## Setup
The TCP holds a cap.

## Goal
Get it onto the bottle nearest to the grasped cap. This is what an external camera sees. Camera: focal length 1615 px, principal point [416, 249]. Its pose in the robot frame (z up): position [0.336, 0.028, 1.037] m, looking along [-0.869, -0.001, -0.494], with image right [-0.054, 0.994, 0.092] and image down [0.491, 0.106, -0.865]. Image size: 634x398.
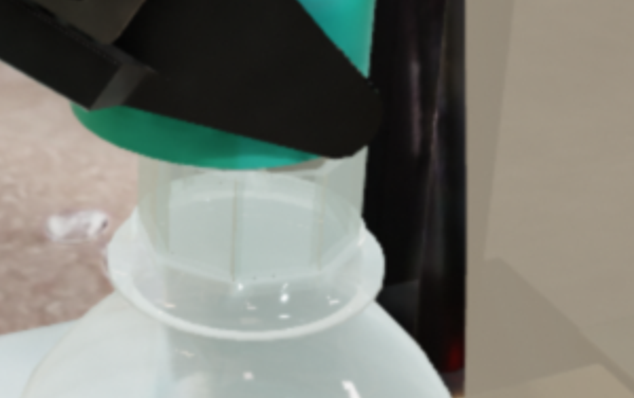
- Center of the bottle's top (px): [252, 129]
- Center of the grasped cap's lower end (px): [217, 107]
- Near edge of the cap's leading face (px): [213, 171]
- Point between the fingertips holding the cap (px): [310, 80]
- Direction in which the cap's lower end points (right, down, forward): [-0.12, 0.87, 0.48]
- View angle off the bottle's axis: 64.2°
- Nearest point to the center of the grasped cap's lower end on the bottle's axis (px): [255, 84]
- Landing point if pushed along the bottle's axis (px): [215, 153]

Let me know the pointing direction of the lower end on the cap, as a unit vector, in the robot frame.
[0.02, -0.03, -1.00]

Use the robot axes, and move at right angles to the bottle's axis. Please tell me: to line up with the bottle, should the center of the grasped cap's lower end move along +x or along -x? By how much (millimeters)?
7 mm -x

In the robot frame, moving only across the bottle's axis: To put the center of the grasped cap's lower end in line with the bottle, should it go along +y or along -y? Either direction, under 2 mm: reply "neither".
+y

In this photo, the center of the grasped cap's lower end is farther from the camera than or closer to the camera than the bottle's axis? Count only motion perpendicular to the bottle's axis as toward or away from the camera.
Closer

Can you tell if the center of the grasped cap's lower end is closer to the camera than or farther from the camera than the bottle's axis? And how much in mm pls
6 mm closer

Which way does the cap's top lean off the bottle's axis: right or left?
Right

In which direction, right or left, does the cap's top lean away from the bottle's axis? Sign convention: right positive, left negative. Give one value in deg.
+1.7

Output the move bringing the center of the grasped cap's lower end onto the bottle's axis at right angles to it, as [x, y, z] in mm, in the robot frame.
[-6.7, 3.1, 0.0]

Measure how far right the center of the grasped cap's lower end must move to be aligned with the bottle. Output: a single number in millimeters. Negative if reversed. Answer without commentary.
+4

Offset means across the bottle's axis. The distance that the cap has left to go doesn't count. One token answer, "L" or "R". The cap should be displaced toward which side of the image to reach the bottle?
R

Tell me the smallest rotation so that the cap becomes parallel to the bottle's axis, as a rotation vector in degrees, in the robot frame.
[2, 1, 0]

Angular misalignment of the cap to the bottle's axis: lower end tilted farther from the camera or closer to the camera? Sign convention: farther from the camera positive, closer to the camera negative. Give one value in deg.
-1.0

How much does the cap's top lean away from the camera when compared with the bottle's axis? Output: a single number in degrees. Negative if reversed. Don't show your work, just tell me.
+1.0
